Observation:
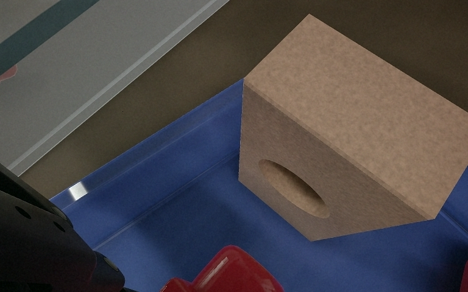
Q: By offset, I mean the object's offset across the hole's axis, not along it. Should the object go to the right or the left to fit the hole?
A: It should go to the left.

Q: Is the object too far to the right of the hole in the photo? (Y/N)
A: Y

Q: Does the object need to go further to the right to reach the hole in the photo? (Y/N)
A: N

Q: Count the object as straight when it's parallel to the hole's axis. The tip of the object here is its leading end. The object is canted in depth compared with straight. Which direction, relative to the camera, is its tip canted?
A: Away from the camera
